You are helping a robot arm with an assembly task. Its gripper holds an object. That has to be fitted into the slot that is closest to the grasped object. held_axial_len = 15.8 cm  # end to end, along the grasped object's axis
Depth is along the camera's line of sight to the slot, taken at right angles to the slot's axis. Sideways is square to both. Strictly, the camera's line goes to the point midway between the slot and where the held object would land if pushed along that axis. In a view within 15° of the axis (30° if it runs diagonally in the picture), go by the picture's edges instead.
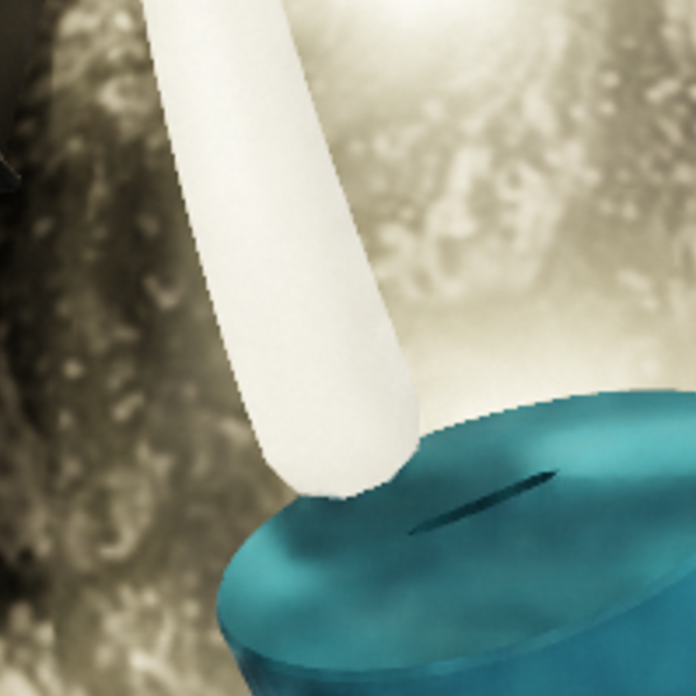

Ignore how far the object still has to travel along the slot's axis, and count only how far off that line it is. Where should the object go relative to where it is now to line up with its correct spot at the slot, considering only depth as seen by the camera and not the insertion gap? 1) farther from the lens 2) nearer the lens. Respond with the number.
1
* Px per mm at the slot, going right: 12.2
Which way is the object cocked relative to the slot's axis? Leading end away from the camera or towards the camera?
Towards
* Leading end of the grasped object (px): [368, 488]
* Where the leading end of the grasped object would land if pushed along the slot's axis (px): [394, 556]
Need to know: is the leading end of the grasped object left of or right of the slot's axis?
Left
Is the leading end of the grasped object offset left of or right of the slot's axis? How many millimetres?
8.3 mm left
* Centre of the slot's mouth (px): [486, 502]
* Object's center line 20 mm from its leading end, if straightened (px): [282, 228]
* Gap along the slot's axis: 5.7 mm
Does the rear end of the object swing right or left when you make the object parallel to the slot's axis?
Right
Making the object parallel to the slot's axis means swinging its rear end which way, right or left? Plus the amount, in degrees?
3.5° right
